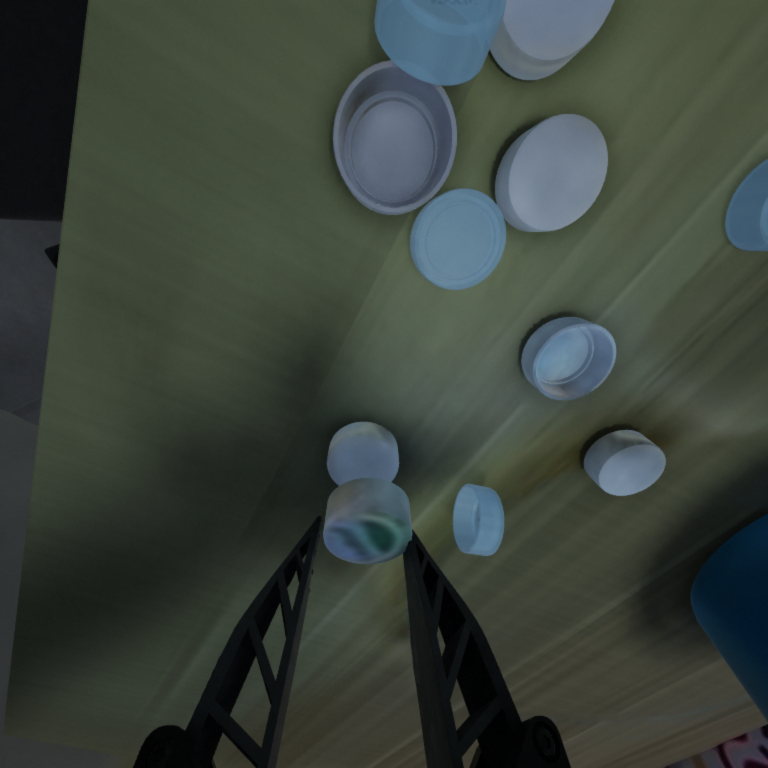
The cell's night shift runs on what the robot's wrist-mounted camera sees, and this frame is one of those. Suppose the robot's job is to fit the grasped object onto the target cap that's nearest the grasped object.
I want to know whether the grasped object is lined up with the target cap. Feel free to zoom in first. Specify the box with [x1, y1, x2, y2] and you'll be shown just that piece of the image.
[270, 390, 450, 570]
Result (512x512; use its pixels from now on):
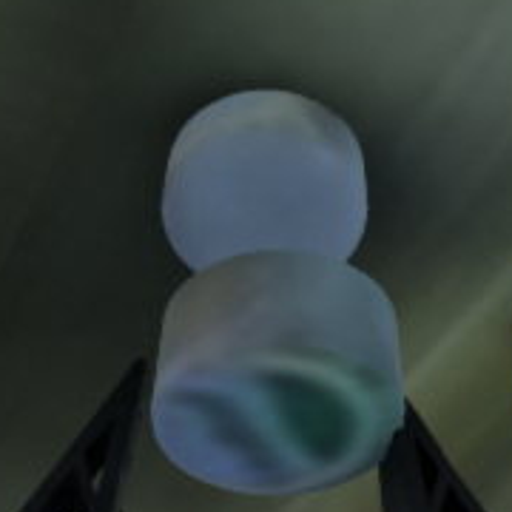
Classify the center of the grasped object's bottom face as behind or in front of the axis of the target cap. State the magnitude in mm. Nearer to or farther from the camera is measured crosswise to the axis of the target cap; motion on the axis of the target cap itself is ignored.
0.2 mm behind
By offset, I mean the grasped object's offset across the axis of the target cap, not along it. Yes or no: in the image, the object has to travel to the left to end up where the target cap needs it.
Yes
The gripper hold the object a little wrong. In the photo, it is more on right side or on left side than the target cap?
Right side
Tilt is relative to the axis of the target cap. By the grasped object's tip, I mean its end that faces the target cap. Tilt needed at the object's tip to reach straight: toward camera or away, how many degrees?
Away, 6°
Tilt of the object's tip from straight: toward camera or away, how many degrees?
Toward, 6°
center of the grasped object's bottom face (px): (280, 329)
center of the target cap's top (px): (264, 218)
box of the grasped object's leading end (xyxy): [163, 247, 395, 401]
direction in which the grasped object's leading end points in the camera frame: [-0.03, -0.51, 0.86]
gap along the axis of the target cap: 23.4 mm
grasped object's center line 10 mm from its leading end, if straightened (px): (279, 388)
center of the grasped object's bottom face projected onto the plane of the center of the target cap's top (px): (282, 219)
